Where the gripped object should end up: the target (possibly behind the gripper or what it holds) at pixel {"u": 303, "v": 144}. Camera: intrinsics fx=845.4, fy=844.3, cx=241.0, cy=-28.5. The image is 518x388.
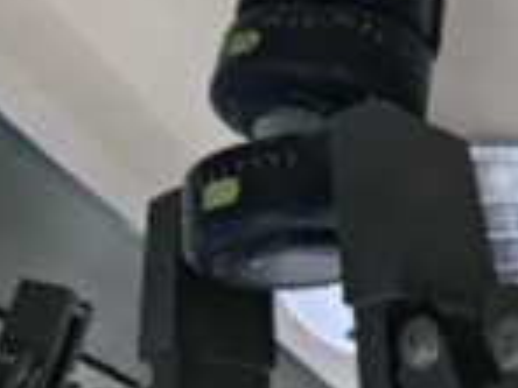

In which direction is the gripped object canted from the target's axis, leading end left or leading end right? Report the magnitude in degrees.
Left, 16.3°
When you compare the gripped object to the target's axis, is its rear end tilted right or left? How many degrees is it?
Right, 16.3°
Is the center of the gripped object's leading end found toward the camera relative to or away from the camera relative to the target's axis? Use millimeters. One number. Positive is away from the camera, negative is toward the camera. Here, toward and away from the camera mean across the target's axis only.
-2
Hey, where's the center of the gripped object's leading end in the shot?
(298, 174)
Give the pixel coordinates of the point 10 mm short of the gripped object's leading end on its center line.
(305, 250)
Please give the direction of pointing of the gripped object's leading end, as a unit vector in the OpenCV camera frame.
[-0.05, -0.83, 0.56]
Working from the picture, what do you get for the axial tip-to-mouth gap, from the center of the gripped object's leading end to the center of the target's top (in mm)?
5 mm
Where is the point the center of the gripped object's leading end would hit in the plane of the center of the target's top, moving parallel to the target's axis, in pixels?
(305, 139)
